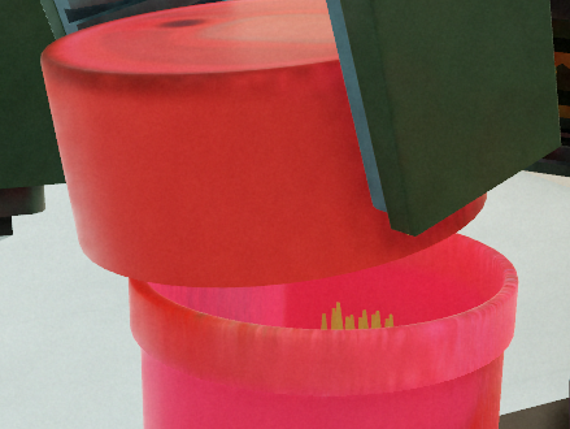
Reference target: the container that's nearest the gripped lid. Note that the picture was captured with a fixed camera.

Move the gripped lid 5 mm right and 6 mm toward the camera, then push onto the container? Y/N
No. Swing the gripped lid's top 8° right and 5° away from the camera, pivoting on its leading end. Then make that move, and guide it straight on.
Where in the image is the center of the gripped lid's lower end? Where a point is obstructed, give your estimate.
[288, 203]
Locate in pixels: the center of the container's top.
[329, 262]
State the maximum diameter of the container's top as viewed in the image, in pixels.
388 px
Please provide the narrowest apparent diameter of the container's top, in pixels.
122 px
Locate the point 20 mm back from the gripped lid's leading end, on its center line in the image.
[266, 47]
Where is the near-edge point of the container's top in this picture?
[332, 335]
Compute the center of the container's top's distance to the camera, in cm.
12.7 cm
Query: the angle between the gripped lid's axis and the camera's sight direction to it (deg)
71°
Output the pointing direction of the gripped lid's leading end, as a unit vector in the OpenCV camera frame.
[0.05, 0.91, 0.41]
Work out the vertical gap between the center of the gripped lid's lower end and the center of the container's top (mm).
6 mm
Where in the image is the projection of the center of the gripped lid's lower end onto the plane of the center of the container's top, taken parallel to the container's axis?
[288, 246]
